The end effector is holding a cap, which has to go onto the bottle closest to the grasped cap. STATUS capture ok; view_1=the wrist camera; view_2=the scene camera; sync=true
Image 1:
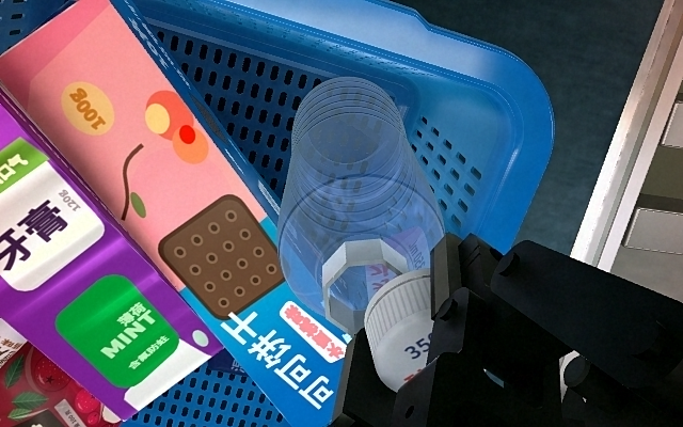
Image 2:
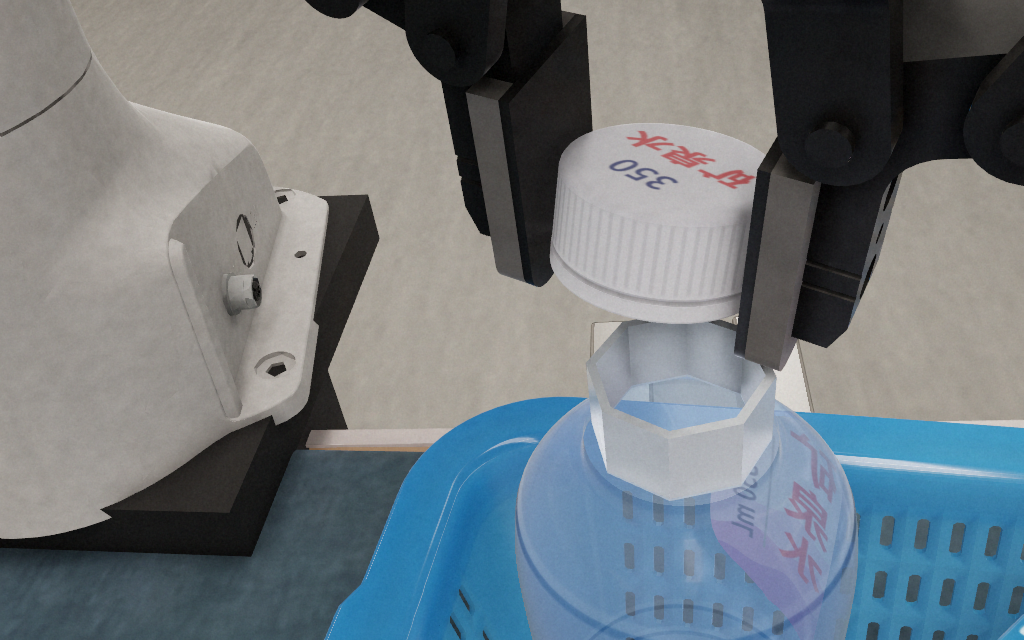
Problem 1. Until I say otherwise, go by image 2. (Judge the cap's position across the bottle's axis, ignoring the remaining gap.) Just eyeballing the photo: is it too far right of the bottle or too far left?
It's too far left.
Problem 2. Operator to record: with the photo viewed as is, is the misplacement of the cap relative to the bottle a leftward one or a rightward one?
Leftward
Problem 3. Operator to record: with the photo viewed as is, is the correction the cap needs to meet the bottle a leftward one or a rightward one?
Rightward
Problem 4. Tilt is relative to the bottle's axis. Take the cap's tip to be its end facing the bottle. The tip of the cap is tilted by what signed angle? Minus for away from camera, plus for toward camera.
+8°
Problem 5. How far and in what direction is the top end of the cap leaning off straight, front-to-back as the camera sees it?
8° away from the camera
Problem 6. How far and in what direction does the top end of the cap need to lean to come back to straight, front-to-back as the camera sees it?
8° toward the camera
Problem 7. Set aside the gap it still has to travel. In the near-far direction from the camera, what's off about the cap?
It's too far from the camera.
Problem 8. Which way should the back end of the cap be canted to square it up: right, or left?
It should be canted left.
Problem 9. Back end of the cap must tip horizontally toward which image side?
Left
